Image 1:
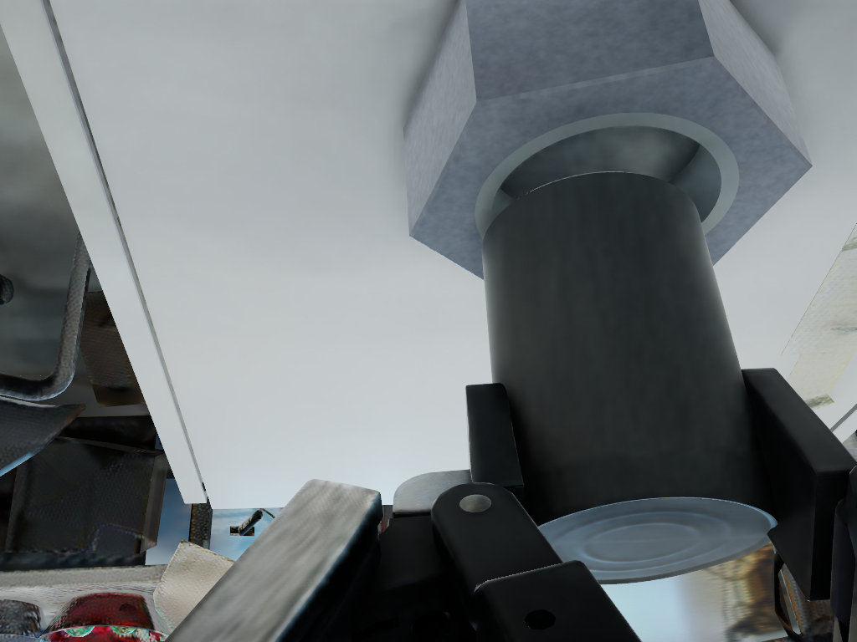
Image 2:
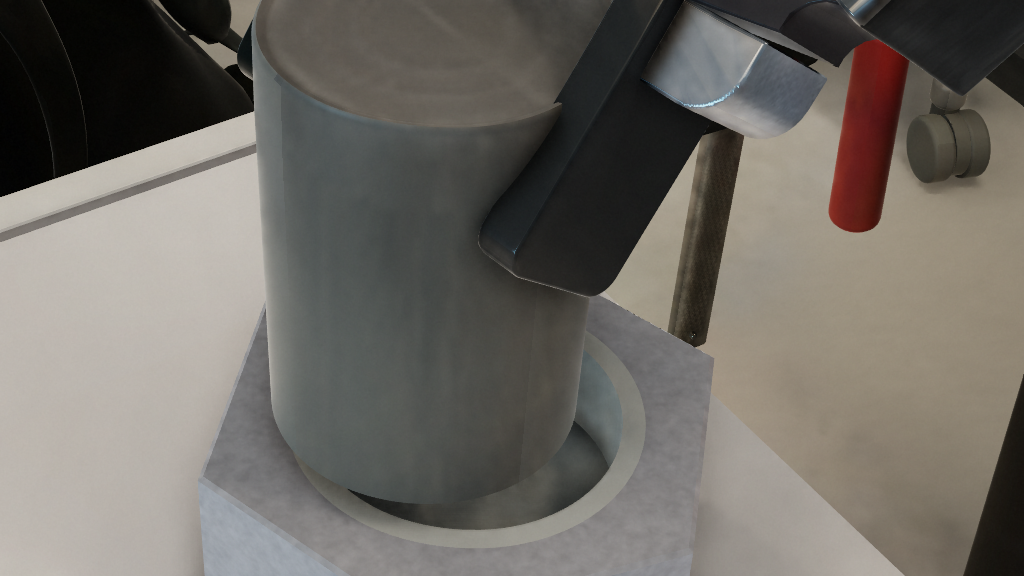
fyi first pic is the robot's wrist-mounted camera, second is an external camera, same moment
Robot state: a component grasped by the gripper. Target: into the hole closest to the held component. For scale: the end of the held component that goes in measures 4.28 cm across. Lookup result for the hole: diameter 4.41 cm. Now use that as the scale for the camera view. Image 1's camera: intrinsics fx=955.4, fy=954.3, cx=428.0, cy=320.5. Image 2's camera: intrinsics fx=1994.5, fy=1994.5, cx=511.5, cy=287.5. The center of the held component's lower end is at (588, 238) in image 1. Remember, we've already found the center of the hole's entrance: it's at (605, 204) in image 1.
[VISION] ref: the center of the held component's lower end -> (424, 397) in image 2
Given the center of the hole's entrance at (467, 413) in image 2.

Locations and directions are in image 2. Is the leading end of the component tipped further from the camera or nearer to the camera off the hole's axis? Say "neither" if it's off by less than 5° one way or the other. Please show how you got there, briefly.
If it were straight, the component would be seen about 46° from end-on
It's seen about 46° from end-on
Its back end leans 46 - 46 = 0°
Answer: neither

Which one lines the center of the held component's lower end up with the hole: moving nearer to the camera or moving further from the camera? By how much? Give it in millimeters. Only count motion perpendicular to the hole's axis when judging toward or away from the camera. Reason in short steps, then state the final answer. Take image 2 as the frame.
Image 2: leading end at (424, 397), hole at (467, 413)
Image 1: leading end at (588, 238), hole at (605, 204)
Let g be the gap along the axis, d the offset away from image 2's camera, and s the offset to the right in image 2
s ≈ -6.1 mm
In image 2 it looks 1.9 mm out along the axis: 0.71 g + 0.7 d + 0.01 s = 1.9
In image 1 it looks 5.9 mm out along the axis: 0.8 g - 0.49 d - 0.34 s = 5.9
Solving: g = 4.0 mm, d = -1.3 mm
Answer: 1.3 mm further

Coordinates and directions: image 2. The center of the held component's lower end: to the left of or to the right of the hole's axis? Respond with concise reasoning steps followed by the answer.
Leading end at (424, 397), hole at (467, 413)
Gap along the axis ≈ 4.0 mm
Pushed straight in, it lands at (423, 418)
Its miss has a component of 43.2 px to the left
Scale that way ≈ 7.09 px/mm
Offset = 43.2 / 7.09 = 6.1 mm
Answer: Left

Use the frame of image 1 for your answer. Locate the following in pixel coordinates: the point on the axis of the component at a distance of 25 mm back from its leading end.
(607, 348)

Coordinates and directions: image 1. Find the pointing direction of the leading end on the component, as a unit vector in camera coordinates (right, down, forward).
[-0.05, -0.85, 0.52]

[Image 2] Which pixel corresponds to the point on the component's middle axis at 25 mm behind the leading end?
(429, 260)

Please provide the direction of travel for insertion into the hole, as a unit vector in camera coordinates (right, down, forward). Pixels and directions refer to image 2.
[-0.05, 0.76, 0.65]

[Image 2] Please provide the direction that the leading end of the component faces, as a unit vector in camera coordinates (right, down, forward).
[-0.05, 0.76, 0.65]

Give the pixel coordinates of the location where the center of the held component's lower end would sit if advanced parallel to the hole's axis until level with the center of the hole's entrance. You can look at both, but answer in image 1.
(585, 222)
